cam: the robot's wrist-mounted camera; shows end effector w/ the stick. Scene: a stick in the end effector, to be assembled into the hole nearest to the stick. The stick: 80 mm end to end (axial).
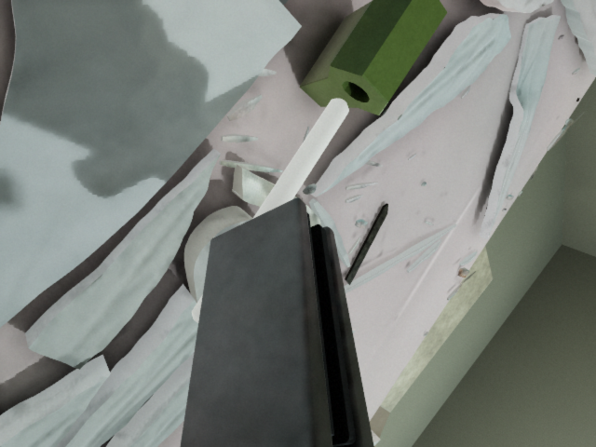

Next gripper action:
Tilt the stick's back end 10 deg away from the camera, pivoting on its leading end. Move the stick 1.7 mm right and 4.5 mm away from the camera. Then slide it straight in.

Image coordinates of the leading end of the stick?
(342, 102)

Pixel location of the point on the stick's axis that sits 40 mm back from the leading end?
(275, 205)

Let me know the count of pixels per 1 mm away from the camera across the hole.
1.2

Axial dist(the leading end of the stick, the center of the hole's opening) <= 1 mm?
No

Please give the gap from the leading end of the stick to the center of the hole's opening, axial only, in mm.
7.1 mm

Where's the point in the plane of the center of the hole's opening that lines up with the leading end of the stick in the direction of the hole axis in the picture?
(354, 84)

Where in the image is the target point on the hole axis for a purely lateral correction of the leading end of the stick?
(343, 109)

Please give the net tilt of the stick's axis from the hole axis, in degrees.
10 deg
